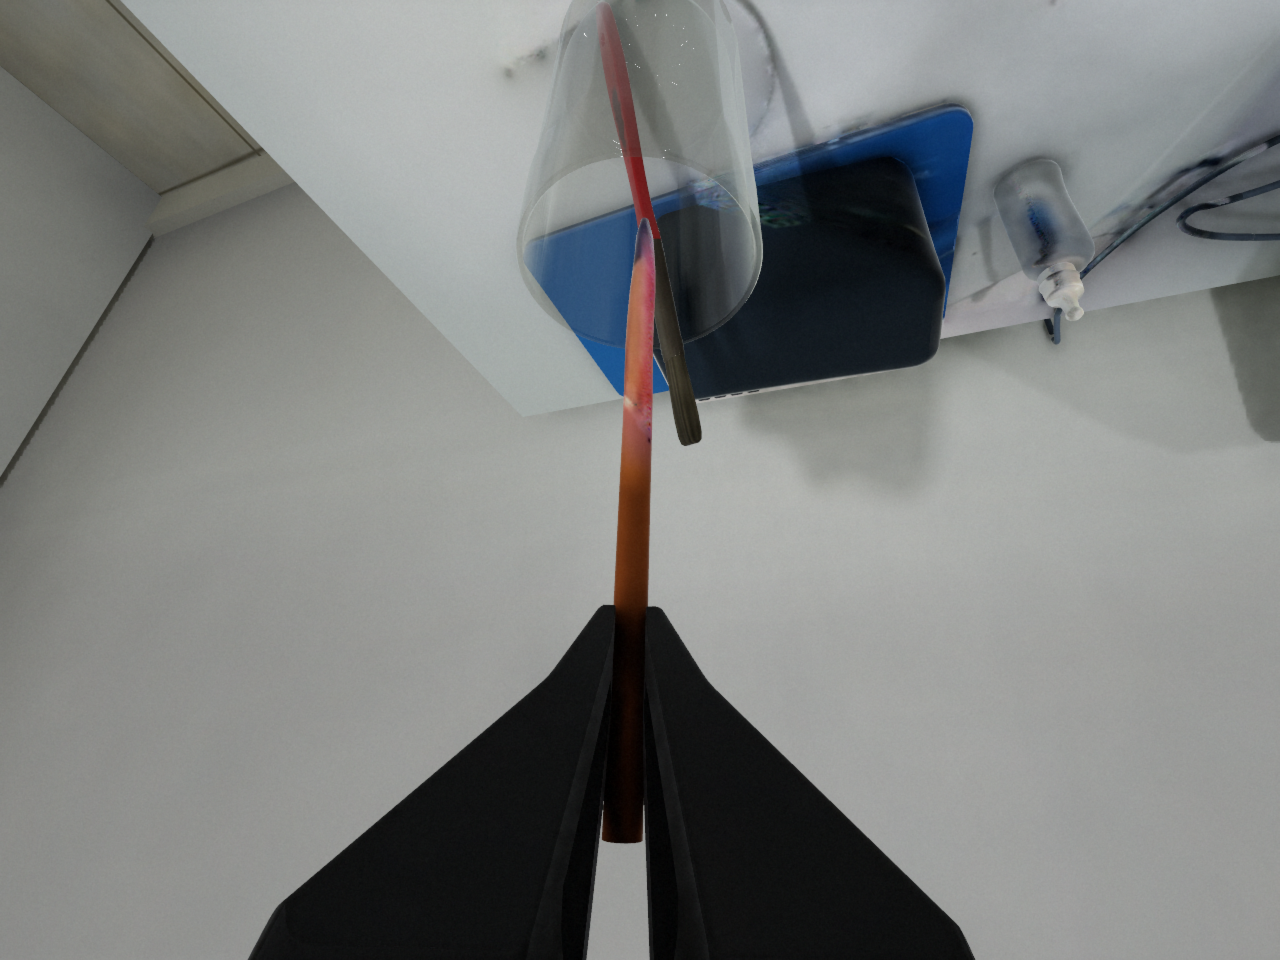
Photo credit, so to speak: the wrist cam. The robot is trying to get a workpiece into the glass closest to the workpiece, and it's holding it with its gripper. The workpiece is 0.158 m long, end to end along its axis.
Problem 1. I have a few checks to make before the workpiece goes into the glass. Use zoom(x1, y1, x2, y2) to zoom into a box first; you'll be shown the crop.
zoom(220, 0, 860, 640)
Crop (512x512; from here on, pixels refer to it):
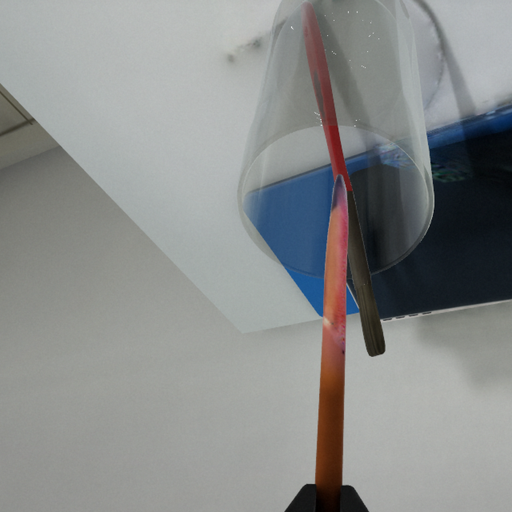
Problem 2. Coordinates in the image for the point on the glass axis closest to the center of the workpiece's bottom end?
(334, 222)
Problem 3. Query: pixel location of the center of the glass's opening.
(335, 216)
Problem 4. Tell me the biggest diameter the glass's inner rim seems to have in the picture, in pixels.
186 px
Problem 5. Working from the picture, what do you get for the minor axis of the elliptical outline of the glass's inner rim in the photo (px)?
150 px
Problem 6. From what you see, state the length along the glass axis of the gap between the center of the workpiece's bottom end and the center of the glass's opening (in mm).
3.5 mm
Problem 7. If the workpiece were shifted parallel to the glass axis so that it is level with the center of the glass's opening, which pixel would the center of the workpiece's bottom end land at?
(340, 169)
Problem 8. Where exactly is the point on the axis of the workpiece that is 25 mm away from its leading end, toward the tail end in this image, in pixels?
(337, 225)
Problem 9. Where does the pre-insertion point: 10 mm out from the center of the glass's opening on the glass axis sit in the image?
(334, 233)
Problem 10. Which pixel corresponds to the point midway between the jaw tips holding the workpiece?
(327, 503)
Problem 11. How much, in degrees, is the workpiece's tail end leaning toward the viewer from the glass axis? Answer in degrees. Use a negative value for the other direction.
-2
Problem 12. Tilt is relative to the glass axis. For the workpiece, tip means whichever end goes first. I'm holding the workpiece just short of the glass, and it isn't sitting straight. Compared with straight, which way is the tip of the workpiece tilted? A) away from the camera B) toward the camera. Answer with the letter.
B
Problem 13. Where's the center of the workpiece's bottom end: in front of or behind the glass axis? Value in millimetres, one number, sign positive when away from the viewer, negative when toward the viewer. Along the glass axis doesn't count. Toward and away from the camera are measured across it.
-22.5
